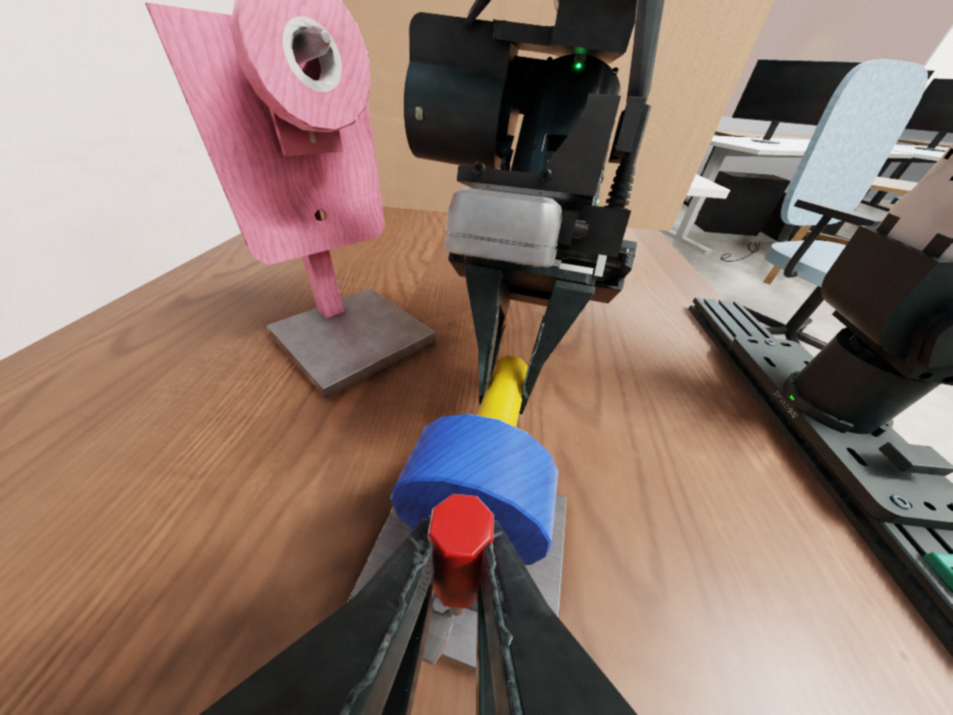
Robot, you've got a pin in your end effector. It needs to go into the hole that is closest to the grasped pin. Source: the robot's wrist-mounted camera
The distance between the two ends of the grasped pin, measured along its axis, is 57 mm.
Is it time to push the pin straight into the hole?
Not yet. Swing the pin's back end 6° toward the bottom of the picture, pivoting on its lower end. Move the pin 5.3 mm to the left and 4.3 mm toward the top of the picture. Then guide it straight in.
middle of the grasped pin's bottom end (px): (456, 611)
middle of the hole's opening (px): (441, 598)
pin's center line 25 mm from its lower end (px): (458, 580)
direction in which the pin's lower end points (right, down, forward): [-0.06, 0.82, 0.57]
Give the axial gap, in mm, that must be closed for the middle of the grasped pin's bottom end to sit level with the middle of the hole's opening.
Can't tell exactly from nearly end-on: about 0 to 12 mm. A side view would settle it.
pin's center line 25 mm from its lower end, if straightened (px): (458, 590)
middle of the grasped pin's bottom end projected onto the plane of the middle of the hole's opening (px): (456, 614)
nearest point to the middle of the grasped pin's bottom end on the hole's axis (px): (441, 596)
